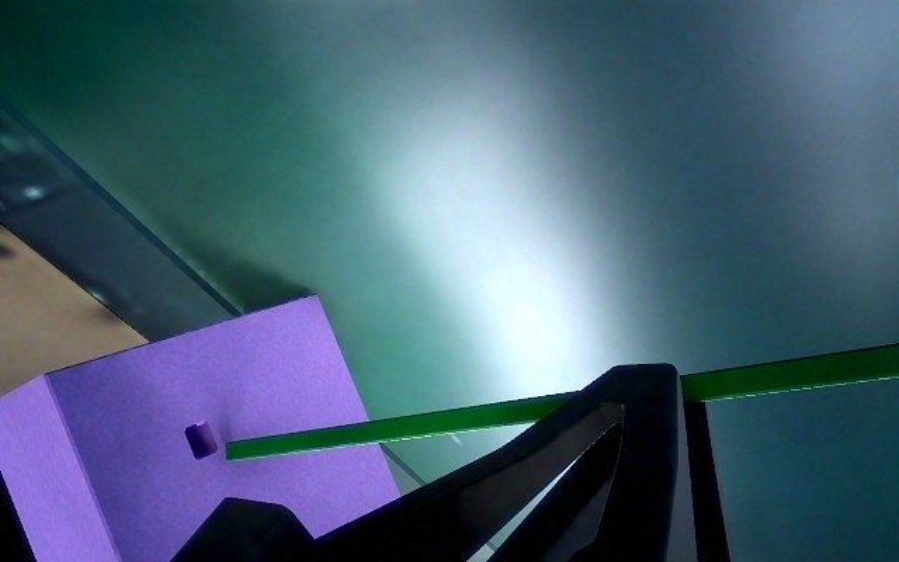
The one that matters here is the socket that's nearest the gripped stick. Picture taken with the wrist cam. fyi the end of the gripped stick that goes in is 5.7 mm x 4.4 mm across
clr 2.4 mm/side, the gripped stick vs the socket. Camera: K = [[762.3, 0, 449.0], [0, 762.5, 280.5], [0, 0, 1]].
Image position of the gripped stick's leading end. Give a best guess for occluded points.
[231, 451]

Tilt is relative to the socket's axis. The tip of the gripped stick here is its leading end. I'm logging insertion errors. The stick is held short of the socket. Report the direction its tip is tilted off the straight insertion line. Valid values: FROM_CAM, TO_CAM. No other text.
FROM_CAM

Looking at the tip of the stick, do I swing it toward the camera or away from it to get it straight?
Toward

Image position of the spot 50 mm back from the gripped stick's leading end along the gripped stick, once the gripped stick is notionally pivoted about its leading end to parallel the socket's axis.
[349, 408]

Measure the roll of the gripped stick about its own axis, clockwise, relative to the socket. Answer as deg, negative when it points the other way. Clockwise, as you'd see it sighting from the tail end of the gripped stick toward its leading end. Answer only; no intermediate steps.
19

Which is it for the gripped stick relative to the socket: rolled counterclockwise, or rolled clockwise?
Clockwise

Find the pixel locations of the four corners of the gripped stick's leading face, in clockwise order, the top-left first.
[225, 442], [236, 441], [237, 460], [225, 461]

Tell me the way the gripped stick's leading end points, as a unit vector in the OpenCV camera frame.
[-0.81, 0.21, 0.54]

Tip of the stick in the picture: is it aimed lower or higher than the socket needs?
higher

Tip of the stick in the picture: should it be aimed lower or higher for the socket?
lower

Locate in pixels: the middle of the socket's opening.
[201, 440]

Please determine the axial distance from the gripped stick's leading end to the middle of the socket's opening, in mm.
3.0 mm

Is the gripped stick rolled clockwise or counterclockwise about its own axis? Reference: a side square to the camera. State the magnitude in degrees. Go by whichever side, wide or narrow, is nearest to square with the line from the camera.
Clockwise, 4°

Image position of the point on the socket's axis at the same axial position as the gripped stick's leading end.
[207, 437]

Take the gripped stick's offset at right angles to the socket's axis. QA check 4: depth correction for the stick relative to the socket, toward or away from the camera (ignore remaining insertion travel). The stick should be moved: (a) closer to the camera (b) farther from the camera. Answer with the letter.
a

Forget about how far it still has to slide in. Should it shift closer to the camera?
Yes

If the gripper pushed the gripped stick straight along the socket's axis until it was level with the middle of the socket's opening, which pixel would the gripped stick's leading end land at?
[224, 453]
